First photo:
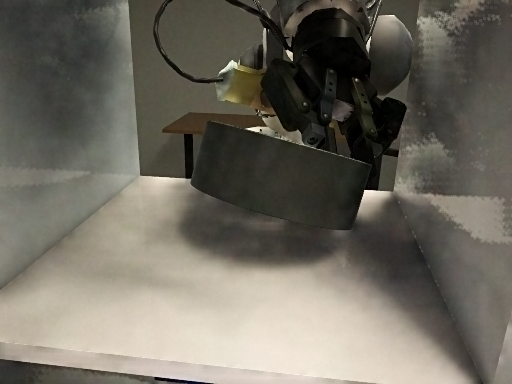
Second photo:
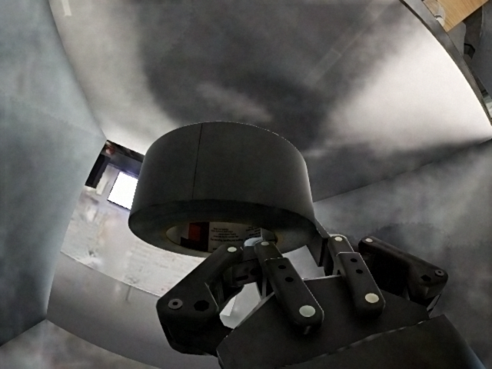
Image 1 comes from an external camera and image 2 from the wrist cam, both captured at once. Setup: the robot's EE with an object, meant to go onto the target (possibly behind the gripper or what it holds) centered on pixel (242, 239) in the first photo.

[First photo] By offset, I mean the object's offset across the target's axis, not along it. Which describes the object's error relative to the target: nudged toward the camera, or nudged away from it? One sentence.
It's nudged toward the camera.
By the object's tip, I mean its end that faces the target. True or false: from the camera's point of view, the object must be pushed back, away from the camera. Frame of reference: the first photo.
True
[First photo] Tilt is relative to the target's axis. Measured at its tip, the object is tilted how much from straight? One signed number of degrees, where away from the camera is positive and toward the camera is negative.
-14°
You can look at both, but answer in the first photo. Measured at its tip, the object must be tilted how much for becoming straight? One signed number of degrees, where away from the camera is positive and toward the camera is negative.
+14°
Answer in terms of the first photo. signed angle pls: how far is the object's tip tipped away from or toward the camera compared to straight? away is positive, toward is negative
-14°
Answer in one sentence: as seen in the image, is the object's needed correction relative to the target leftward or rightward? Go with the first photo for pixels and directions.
Its needed correction is leftward.
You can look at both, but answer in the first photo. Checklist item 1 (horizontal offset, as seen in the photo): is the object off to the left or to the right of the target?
Right
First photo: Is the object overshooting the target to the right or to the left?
right
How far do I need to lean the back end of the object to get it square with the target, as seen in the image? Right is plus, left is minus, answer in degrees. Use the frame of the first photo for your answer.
-14°
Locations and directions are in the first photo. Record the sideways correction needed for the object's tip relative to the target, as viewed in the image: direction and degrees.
Right, 14°
